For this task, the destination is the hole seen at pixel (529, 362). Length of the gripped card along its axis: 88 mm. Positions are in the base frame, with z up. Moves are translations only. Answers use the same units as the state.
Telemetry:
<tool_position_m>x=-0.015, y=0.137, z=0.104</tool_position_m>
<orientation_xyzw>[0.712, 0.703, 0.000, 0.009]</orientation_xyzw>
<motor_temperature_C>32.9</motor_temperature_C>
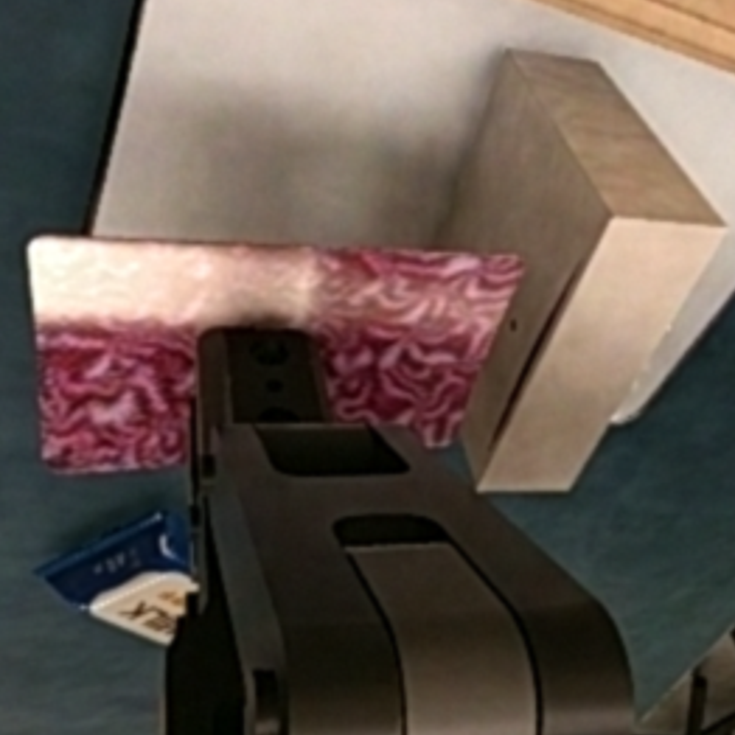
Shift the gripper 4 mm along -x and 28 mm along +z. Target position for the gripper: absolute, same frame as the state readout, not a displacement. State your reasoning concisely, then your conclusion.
Now at x=-0.015, y=0.137, z=0.104
Move by x=-0.004, y=0.000, z=0.028
x: -0.015 - 0.004 = -0.019
y: 0.137 + 0.000 = 0.137
z: 0.104 + 0.028 = 0.132
=> x=-0.019, y=0.137, z=0.132
